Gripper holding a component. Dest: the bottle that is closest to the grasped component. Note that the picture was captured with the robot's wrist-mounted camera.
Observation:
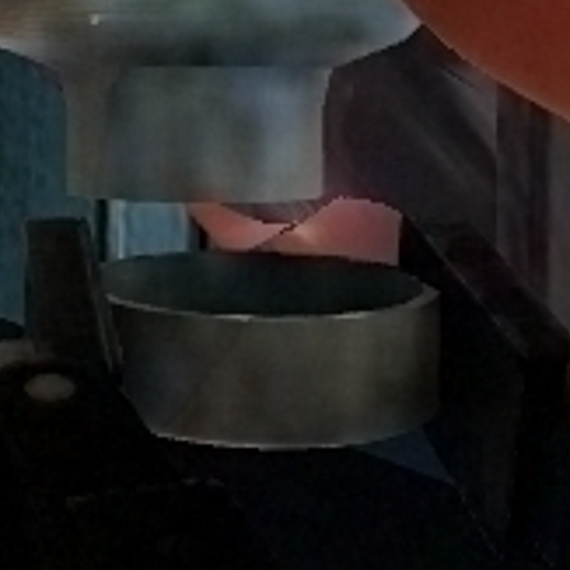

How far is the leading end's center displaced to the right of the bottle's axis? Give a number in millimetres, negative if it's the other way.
+7
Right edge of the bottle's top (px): (324, 195)
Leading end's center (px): (254, 280)
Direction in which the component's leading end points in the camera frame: [-0.01, -1.00, -0.05]
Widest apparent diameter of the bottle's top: 253 px
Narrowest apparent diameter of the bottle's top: 17 px

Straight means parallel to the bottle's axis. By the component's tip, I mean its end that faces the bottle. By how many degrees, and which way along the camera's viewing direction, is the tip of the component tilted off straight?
4° toward the camera

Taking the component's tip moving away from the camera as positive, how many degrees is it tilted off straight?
-4°
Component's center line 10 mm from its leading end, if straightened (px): (254, 371)
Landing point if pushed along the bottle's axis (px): (253, 203)

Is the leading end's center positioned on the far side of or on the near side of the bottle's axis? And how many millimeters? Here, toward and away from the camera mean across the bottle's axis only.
Can't tell exactly from this view: somewhere between 22 mm to the near side and 4 mm to the far side. A closer look or another angle would help.
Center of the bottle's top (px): (194, 193)
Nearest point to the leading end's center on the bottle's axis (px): (194, 263)
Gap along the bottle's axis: 9 mm
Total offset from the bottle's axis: 17 mm
